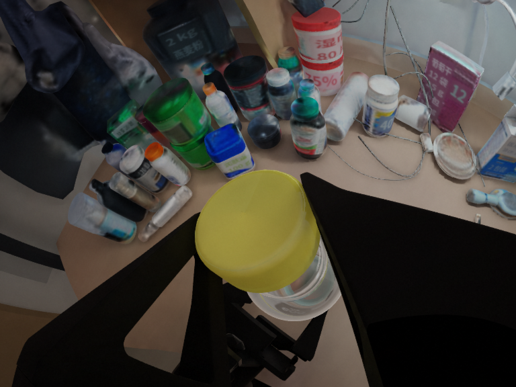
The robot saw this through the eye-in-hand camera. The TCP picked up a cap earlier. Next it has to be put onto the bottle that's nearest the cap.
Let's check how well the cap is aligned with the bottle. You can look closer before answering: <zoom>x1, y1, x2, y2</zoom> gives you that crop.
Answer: <zoom>190, 120, 380, 310</zoom>
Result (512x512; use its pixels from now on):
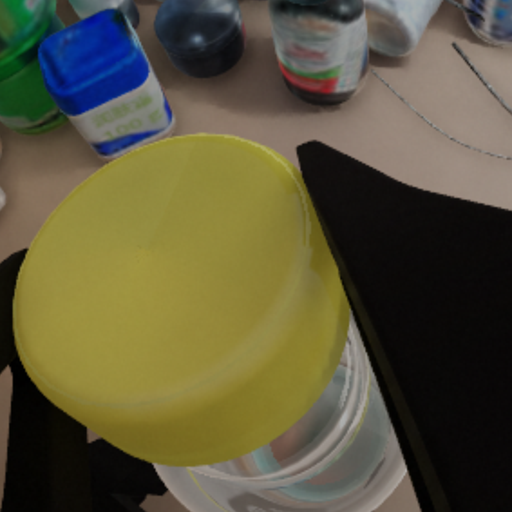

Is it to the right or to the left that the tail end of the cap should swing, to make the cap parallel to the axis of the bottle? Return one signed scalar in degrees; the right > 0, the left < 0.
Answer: 8

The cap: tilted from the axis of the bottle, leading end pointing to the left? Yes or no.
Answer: no

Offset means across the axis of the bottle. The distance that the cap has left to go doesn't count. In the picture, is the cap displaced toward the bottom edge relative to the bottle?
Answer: No

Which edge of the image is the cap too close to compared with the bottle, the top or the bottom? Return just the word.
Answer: top

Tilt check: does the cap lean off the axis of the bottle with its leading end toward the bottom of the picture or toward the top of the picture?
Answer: down

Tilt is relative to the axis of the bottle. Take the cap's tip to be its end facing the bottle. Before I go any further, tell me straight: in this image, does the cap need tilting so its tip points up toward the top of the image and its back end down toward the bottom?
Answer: Yes

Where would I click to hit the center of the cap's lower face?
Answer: (203, 325)

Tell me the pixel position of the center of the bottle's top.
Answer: (238, 362)

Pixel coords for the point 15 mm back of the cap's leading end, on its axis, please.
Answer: (158, 266)

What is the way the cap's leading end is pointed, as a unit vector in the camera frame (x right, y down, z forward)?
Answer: [0.39, 0.63, 0.67]

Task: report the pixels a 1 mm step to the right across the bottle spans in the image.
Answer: 6.3

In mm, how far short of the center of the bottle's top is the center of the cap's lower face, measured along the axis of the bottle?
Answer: Can't tell exactly from nearly end-on: roughly 7 to 18 mm. A look from the side would settle it.

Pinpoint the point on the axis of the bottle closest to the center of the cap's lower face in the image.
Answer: (220, 348)

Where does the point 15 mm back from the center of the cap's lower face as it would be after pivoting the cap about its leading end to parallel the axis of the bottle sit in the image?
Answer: (172, 297)

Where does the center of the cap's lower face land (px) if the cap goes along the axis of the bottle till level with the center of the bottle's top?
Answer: (223, 341)
